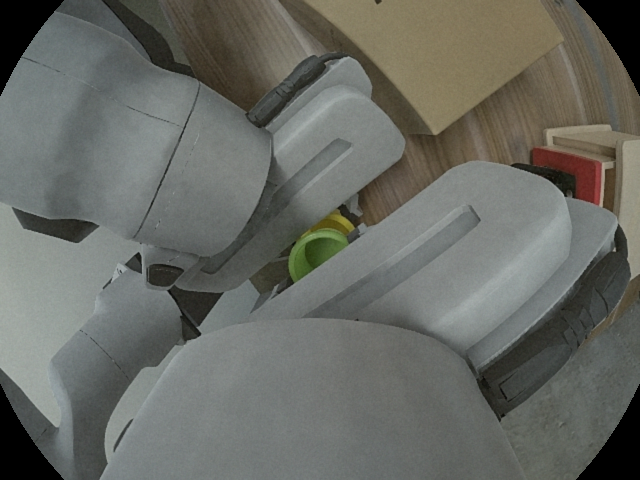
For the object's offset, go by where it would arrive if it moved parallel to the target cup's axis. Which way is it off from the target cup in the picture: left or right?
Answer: Right
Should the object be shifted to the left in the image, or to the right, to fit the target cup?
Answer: It should be shifted to the left.
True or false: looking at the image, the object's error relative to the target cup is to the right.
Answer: True
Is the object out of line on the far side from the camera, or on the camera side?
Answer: On the far side from the camera, 2.1 mm.
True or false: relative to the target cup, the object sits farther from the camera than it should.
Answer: True
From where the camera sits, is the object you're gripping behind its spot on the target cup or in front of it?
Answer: Behind
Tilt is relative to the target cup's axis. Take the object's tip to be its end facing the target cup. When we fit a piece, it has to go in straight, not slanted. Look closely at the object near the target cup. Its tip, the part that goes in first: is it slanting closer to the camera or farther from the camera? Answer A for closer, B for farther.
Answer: B
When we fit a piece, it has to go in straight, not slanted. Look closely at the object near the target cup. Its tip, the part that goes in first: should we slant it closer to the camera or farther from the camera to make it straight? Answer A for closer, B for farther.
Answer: A
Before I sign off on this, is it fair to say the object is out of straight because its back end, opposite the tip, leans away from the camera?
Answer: No
